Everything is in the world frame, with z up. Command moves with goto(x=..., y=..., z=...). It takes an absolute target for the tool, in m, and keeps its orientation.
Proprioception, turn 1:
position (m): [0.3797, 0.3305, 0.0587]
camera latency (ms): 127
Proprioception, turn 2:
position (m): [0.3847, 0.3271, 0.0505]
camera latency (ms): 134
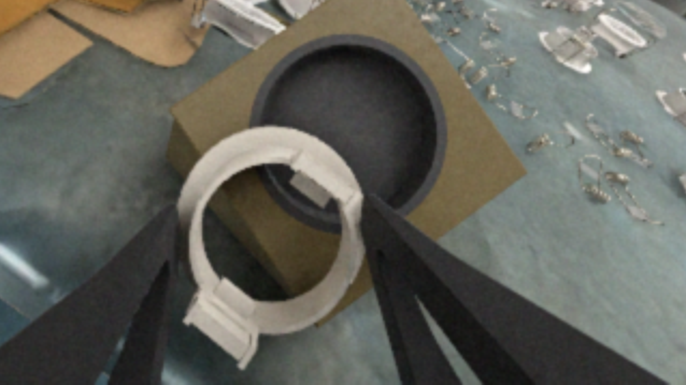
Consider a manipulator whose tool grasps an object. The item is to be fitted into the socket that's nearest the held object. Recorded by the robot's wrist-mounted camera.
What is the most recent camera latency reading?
134 ms
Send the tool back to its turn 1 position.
goto(x=0.3797, y=0.3305, z=0.0587)
